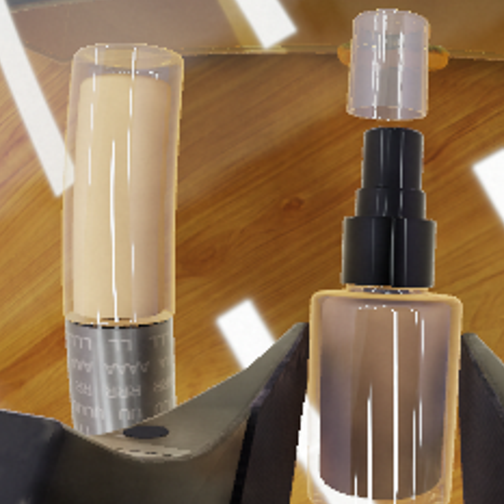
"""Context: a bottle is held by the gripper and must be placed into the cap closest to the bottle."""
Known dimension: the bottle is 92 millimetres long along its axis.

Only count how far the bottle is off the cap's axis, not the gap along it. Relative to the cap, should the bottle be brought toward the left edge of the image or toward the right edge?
It should be brought toward the left edge.

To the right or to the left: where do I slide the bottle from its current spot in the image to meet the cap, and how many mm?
To the left, 1.9 mm

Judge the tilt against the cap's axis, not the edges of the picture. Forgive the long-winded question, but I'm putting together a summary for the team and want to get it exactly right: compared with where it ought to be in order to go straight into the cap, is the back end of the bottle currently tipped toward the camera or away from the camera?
Toward

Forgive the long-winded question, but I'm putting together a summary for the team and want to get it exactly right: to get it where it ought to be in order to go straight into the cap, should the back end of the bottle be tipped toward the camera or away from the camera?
Away
